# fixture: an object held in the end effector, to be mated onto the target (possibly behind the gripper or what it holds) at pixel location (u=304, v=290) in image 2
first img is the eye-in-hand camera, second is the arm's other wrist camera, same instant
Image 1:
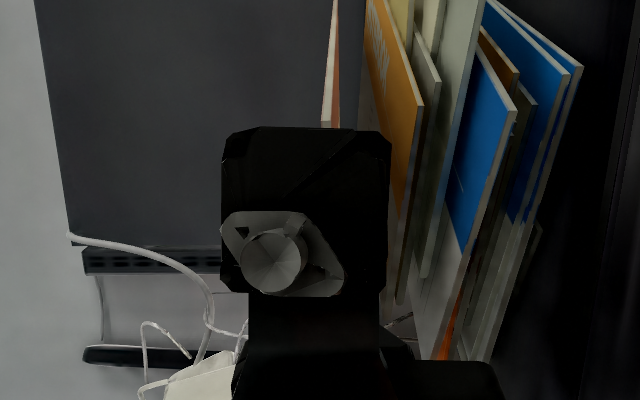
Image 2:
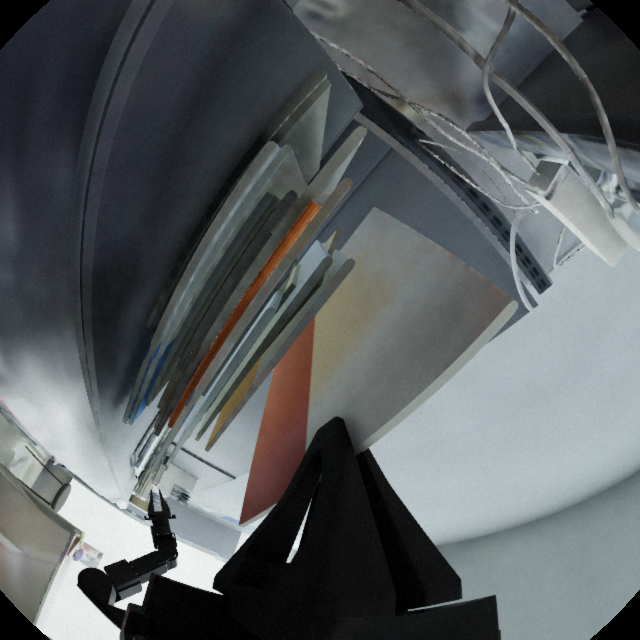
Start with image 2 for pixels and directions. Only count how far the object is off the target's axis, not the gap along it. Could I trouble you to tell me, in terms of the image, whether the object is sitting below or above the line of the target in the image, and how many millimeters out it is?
Below, 8 mm

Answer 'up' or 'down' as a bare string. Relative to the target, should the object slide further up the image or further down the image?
up

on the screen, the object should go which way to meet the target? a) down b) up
b

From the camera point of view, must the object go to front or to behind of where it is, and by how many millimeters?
To behind, 24 mm

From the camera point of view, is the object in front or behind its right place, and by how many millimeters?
In front, 24 mm

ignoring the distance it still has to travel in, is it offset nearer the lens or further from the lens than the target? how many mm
nearer the lens, 24 mm

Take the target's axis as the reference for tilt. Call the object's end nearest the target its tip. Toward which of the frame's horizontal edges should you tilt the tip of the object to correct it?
Toward the top edge

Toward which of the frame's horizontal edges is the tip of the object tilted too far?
Toward the bottom edge

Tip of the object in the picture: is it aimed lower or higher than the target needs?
lower

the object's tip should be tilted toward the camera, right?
no

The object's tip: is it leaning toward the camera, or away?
toward

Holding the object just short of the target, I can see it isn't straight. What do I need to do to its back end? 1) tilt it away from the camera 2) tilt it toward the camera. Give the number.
2
